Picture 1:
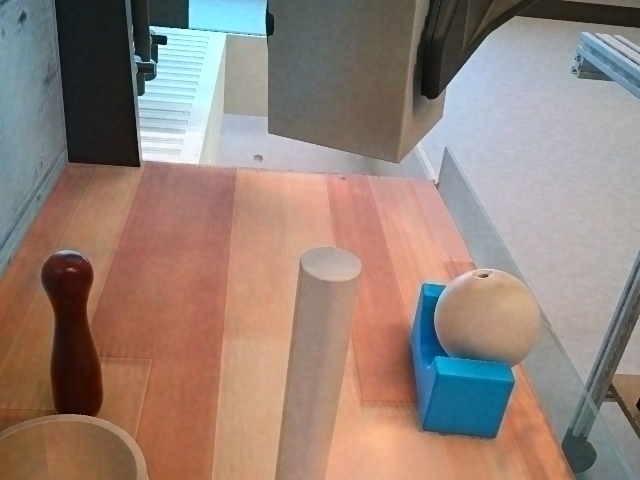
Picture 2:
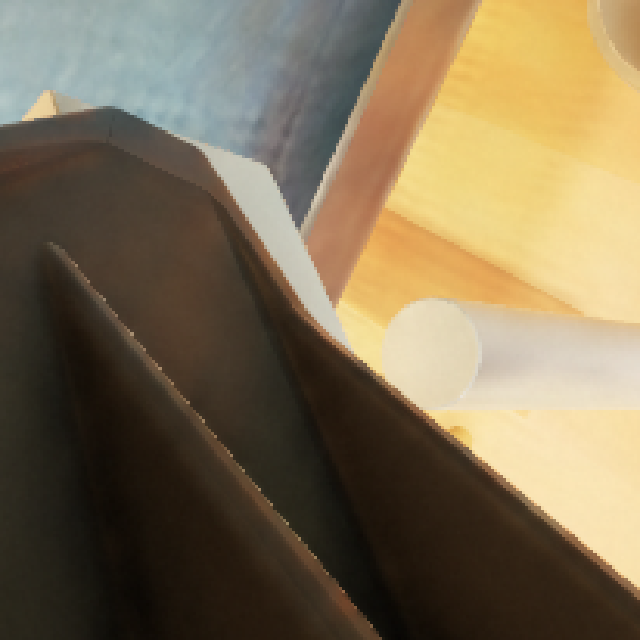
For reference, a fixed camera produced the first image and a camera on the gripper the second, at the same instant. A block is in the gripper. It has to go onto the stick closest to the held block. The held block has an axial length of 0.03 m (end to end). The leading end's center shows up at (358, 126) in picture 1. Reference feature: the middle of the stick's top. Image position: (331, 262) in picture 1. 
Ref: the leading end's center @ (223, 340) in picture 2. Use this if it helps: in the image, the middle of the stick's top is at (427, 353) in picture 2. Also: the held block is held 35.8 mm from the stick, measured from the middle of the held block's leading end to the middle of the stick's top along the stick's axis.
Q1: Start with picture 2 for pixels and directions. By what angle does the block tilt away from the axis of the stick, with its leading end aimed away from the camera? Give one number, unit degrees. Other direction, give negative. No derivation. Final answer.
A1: 1.3
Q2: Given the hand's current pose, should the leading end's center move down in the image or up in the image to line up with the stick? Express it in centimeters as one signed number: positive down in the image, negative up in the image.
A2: 0.00
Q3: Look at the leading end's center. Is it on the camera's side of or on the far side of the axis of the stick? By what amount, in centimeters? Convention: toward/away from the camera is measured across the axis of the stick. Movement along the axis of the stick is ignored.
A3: far side, 0.30 cm
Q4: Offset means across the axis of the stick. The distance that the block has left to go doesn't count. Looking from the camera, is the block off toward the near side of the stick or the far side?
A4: Far side
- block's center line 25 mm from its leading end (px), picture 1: (367, 2)
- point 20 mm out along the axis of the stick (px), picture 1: (341, 187)
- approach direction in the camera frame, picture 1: [-0.11, 0.85, 0.51]
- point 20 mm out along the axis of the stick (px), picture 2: (333, 347)
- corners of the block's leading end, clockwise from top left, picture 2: (109, 306), (268, 162), (371, 384), (180, 510)
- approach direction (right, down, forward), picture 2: [0.75, 0.04, 0.66]
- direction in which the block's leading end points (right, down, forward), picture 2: [0.73, 0.10, 0.67]
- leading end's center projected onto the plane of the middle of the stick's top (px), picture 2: (408, 352)
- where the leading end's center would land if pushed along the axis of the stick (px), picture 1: (337, 268)
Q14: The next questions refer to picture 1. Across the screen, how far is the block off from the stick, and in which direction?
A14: 1.7 mm to the right
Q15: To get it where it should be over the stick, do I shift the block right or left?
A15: left
